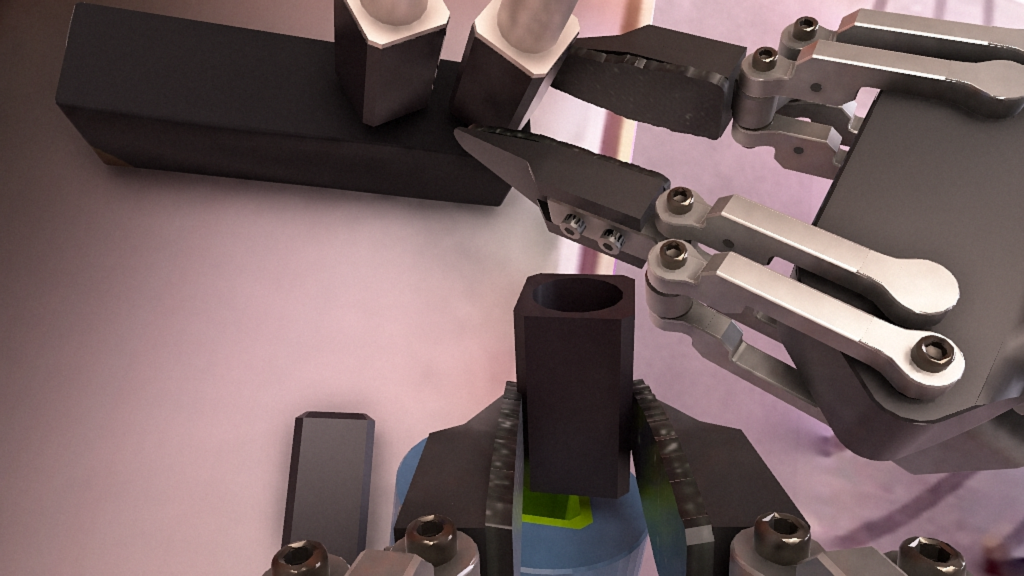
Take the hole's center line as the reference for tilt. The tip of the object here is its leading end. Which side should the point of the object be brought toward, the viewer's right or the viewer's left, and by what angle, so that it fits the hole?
The viewer's left, 9°
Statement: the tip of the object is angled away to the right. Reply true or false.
true
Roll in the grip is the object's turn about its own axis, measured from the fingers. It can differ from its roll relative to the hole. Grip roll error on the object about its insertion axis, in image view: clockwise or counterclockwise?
clockwise
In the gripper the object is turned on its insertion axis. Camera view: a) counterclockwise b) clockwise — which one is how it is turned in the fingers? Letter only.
b
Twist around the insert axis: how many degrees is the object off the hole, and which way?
8°, clockwise
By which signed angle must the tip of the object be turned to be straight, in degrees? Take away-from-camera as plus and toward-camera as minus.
-8°
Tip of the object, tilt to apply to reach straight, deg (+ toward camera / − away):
8°
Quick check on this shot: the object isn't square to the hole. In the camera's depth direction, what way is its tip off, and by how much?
Away from the camera, 8°
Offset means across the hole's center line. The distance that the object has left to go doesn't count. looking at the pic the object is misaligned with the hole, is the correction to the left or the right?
to the left
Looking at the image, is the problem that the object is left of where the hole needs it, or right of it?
It's right of it.
